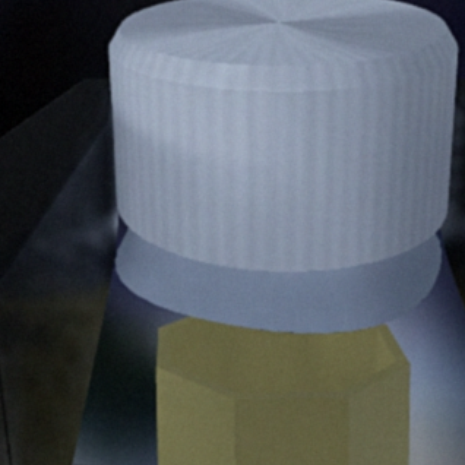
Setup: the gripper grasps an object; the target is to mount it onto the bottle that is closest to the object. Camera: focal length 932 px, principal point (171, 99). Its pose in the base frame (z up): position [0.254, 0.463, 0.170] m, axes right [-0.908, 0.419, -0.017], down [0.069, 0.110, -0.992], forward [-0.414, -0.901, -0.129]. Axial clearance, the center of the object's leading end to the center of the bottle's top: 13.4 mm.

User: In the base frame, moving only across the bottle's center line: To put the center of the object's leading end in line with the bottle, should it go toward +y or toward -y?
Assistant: -y
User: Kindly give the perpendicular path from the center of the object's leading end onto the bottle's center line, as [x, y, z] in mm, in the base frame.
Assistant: [-1.8, -3.1, 0.0]
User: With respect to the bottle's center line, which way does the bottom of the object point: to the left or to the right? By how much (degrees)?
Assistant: Left, 0.5 degrees
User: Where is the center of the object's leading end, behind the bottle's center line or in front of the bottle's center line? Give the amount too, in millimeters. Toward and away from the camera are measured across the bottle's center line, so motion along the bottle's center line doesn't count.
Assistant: In front, 3.6 mm
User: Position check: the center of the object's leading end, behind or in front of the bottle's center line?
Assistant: In front
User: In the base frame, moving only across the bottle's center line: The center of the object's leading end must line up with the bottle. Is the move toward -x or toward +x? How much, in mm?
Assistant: -x, 1.8 mm
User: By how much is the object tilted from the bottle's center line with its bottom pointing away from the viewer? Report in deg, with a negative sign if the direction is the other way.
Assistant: 10.3
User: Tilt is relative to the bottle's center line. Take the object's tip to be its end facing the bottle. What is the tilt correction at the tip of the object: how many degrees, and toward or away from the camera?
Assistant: 10.3° toward the camera
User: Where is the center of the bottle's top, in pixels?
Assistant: (278, 344)
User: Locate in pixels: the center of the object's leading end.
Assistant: (278, 245)
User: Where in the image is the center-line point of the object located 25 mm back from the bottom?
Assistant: (279, 35)
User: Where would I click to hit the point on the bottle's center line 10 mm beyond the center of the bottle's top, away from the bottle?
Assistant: (278, 264)
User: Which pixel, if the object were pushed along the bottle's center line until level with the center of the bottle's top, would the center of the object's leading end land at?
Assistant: (278, 356)
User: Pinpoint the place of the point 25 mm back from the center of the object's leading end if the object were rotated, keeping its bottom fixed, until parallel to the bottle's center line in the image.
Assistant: (277, 28)
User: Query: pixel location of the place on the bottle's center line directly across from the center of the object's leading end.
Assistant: (278, 237)
